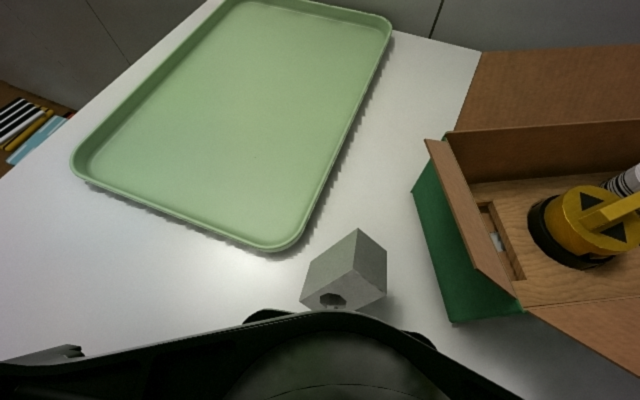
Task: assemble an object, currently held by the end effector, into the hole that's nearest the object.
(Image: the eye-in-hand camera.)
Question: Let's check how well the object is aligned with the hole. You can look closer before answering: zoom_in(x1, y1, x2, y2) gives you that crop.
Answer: zoom_in(290, 250, 390, 350)
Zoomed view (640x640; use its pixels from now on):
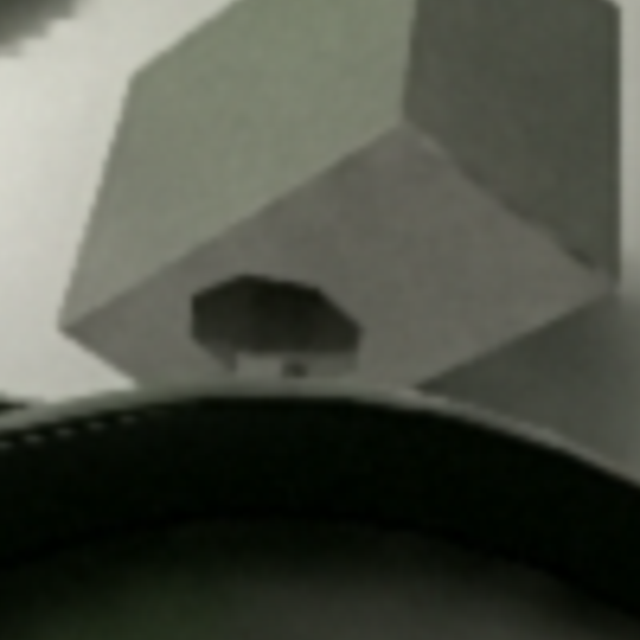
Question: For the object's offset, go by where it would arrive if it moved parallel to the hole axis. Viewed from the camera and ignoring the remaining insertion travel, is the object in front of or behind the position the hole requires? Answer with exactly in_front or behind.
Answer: behind
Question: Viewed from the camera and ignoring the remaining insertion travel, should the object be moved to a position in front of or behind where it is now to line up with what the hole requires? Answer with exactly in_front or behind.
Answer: in_front
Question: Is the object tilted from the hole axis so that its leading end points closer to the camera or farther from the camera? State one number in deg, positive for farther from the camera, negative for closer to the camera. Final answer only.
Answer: 1
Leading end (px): (294, 366)
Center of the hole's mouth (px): (274, 332)
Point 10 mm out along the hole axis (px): (257, 427)
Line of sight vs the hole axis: 56°
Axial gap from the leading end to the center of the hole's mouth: 1 mm
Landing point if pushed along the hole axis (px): (296, 358)
